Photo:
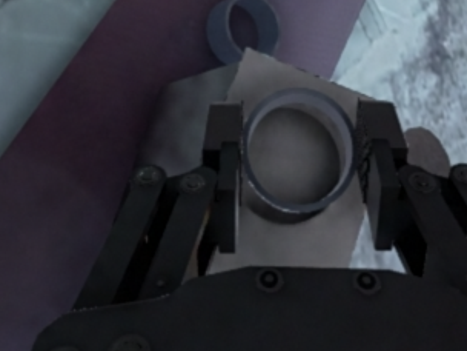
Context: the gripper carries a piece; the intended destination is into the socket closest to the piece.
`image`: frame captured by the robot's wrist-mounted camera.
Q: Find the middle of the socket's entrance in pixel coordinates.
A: [286, 161]
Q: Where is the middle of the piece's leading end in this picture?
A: [297, 152]
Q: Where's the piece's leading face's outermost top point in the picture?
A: [295, 96]
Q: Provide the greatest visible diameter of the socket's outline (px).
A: 123 px
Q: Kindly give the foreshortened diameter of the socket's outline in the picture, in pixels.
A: 114 px
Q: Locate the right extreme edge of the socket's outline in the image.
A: [343, 161]
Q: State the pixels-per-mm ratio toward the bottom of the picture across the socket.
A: 3.8
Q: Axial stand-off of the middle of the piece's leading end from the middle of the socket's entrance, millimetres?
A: Hard to tell from nearly end-on: probably 7 to 28 mm. A look from the side would settle it.
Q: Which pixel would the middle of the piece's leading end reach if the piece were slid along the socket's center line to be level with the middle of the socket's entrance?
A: [295, 156]
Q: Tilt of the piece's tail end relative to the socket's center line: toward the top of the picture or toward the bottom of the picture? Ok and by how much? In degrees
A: 0°
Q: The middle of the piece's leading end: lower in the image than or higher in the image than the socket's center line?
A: higher
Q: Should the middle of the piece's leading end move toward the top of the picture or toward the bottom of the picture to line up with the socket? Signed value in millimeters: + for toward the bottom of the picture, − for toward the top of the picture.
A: 1.4
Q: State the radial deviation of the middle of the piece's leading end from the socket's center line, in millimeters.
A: 2.9 mm
